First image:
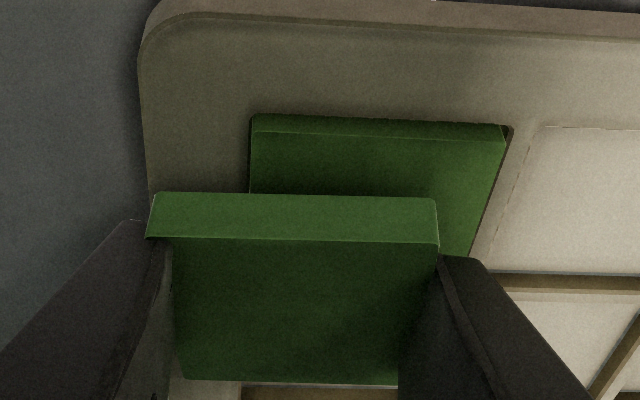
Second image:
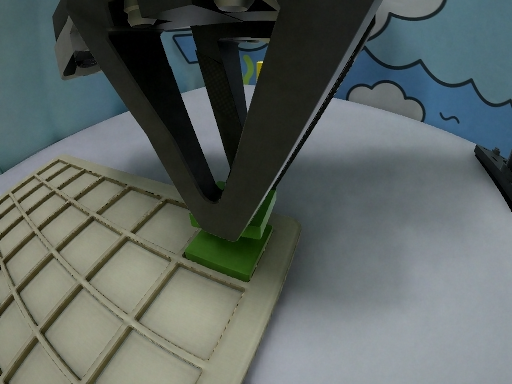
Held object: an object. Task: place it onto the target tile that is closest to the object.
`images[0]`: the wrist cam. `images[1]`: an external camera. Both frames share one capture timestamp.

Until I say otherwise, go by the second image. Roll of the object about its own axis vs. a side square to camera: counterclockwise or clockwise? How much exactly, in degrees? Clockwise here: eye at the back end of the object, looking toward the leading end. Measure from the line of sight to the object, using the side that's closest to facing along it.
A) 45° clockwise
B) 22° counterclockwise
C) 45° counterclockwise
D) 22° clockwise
D
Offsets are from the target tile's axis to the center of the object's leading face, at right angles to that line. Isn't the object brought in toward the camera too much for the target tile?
No
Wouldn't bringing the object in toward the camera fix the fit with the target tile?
Yes
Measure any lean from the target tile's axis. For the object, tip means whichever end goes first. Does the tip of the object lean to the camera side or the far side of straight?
It leans to the camera side, by 5°.
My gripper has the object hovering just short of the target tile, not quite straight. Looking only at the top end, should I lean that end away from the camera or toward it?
Toward the camera.
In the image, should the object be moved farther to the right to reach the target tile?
No
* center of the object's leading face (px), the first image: (297, 276)
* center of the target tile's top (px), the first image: (364, 226)
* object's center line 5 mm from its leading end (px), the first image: (294, 318)
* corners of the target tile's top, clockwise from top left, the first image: (250, 129), (510, 142), (452, 301), (244, 295)
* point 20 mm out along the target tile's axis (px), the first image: (382, 390)
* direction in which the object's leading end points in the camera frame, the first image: [0.03, -0.74, 0.67]
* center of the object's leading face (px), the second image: (236, 212)
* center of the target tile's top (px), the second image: (230, 238)
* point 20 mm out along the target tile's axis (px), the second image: (227, 193)
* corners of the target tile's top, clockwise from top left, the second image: (216, 209), (273, 225), (249, 275), (183, 250)
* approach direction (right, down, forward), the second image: [-0.02, 0.82, 0.57]
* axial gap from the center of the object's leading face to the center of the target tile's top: 6.7 mm
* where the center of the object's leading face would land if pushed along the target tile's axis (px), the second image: (237, 225)
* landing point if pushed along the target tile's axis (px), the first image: (296, 228)
